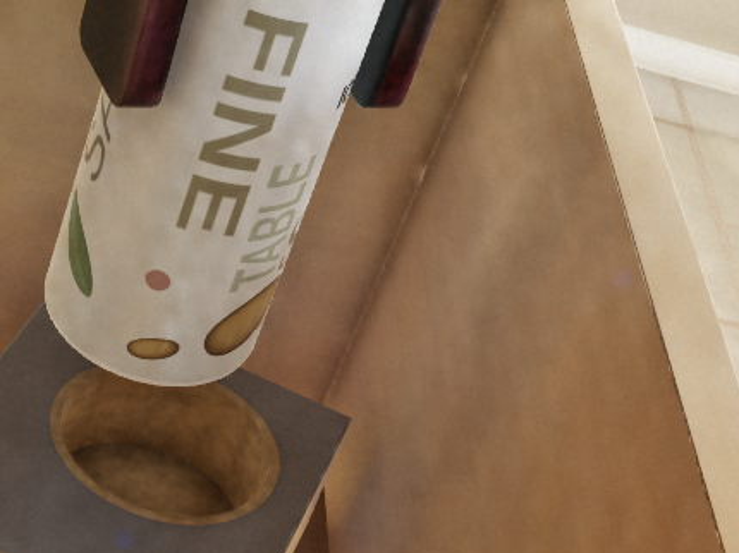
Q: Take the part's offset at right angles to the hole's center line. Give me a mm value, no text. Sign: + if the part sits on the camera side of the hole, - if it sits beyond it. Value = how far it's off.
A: -4.9
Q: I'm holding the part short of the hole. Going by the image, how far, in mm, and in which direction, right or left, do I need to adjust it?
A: 10.7 mm, right
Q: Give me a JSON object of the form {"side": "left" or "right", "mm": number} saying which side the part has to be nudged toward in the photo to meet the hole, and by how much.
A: {"side": "right", "mm": 10.7}
